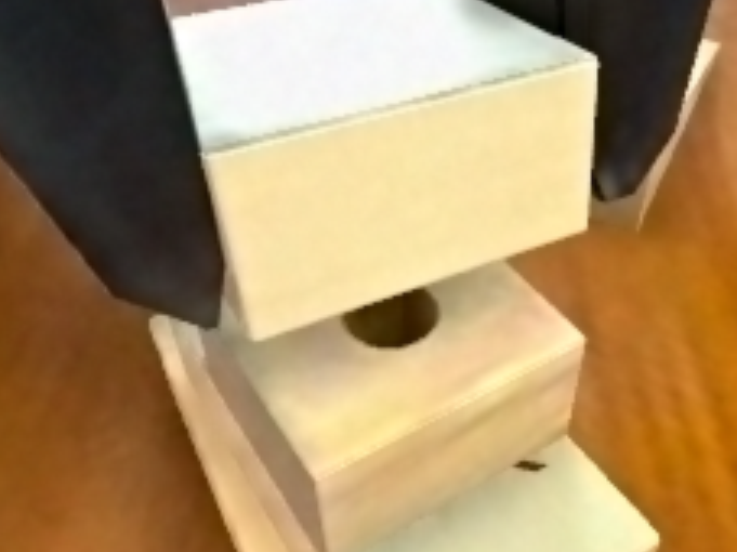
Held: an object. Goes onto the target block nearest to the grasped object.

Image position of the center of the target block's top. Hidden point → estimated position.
(382, 309)
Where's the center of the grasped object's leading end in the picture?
(363, 208)
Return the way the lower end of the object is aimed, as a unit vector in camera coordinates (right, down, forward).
[0.03, 0.79, 0.61]
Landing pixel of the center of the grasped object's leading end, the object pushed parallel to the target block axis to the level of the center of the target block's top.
(369, 294)
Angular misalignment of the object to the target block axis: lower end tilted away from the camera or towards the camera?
towards
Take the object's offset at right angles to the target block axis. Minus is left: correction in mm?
1.3 mm
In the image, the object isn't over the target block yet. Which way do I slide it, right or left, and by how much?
Right, 1.3 mm
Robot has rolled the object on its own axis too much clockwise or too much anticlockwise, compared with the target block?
clockwise
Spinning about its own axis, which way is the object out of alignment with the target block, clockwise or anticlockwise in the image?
It's out clockwise.
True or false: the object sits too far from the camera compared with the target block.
True
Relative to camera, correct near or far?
Near
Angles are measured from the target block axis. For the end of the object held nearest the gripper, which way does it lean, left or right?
left
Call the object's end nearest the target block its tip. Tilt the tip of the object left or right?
Left
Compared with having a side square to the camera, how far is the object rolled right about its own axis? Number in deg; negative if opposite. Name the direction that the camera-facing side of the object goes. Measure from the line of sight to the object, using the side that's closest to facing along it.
20
